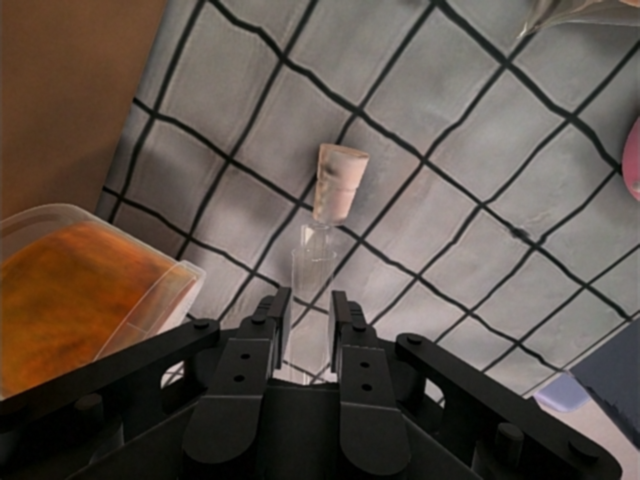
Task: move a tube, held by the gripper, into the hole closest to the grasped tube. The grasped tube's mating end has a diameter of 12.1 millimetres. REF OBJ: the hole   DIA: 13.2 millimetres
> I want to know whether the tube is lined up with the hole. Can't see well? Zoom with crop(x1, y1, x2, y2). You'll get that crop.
crop(240, 200, 390, 350)
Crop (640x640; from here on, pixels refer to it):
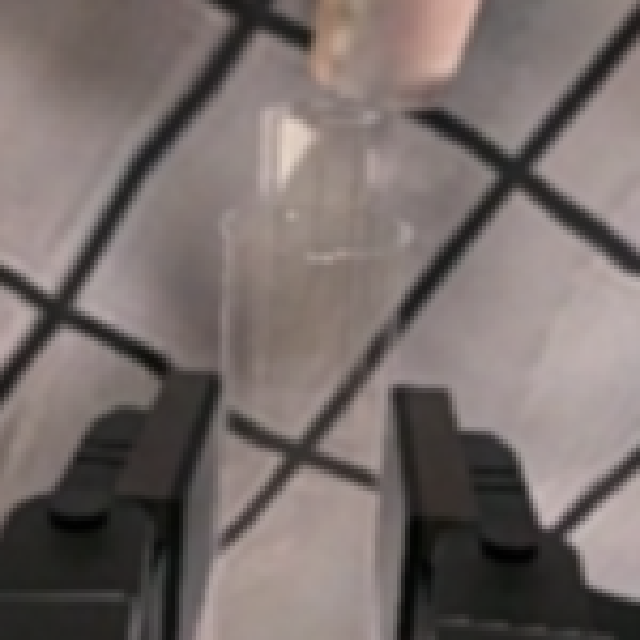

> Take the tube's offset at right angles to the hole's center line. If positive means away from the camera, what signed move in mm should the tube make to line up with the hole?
+2.8 mm

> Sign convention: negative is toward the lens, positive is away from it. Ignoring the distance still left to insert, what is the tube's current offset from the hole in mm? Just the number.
-2.8

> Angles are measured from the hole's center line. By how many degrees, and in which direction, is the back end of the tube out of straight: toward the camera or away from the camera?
11°, toward the camera

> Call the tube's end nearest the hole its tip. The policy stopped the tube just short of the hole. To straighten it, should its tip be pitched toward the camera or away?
Its tip should be pitched toward the camera.

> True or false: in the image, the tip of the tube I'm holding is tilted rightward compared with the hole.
False

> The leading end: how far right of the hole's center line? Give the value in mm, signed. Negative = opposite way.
-4.9
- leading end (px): (323, 113)
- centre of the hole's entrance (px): (377, 83)
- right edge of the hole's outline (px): (437, 97)
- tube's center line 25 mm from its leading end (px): (309, 335)
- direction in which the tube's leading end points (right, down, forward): [0.06, -0.98, -0.21]
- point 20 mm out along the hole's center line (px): (338, 245)
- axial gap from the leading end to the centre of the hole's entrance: 3.7 mm
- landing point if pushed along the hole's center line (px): (330, 81)
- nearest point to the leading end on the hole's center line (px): (369, 114)
